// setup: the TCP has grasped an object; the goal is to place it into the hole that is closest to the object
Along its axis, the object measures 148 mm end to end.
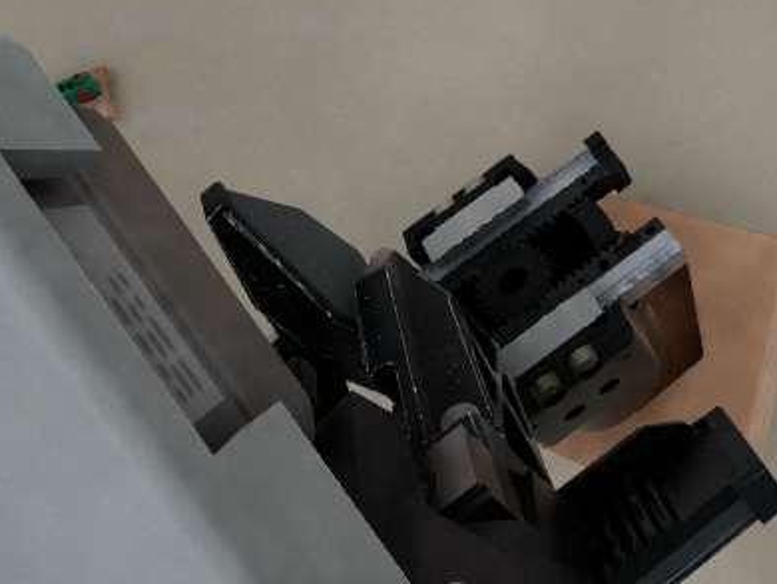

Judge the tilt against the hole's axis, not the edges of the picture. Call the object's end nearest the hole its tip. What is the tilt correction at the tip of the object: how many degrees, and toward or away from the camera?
4° toward the camera
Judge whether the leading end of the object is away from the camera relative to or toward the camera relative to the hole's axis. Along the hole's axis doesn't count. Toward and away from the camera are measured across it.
Away
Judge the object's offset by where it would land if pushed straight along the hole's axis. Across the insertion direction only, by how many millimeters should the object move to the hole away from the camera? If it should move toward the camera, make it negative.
-7.5 mm
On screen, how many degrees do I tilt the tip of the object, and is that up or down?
15°, up
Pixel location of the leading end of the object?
(589, 351)
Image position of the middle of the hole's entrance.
(616, 317)
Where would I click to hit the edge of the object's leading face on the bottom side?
(583, 432)
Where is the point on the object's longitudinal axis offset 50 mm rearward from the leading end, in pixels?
(537, 303)
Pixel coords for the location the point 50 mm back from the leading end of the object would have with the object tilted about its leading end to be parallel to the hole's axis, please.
(522, 354)
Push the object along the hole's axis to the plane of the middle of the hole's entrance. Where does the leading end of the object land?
(595, 350)
